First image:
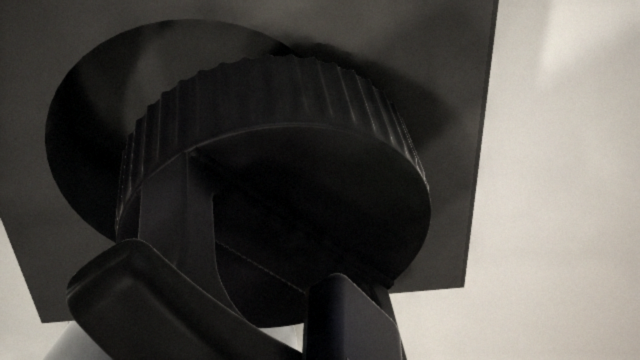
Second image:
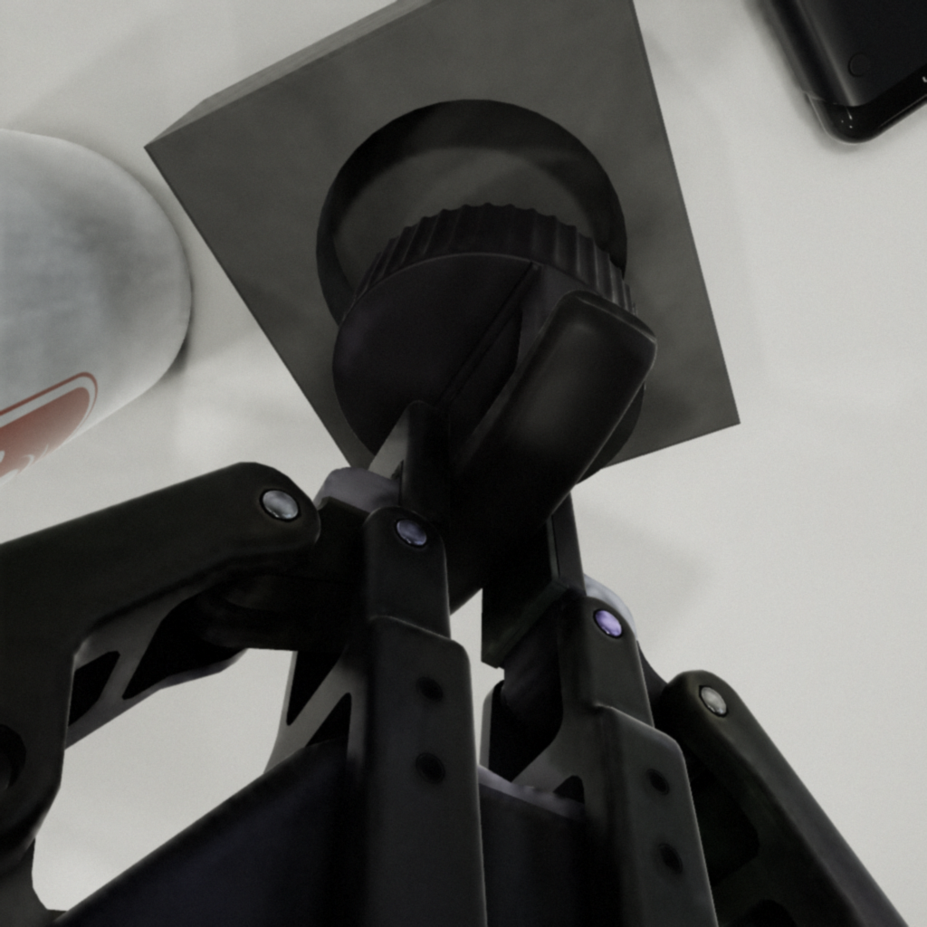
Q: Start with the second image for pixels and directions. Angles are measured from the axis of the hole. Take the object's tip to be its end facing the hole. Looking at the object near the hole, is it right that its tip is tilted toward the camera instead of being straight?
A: Yes
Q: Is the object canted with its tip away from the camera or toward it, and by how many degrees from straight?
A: Tip toward the camera, 6°
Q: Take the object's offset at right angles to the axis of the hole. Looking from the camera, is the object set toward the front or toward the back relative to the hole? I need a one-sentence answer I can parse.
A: It is set toward the back.
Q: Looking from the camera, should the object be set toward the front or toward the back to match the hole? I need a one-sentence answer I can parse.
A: It should be set toward the front.
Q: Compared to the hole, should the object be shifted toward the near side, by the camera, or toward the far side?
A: Toward the near side, 16 mm.
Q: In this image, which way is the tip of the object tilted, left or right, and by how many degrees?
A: Right, 7 degrees
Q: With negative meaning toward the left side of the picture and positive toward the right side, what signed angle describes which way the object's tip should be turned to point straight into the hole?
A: -7°
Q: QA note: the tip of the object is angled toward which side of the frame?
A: Right
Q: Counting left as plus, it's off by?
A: -5 mm
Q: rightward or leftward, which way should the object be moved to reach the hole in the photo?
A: leftward
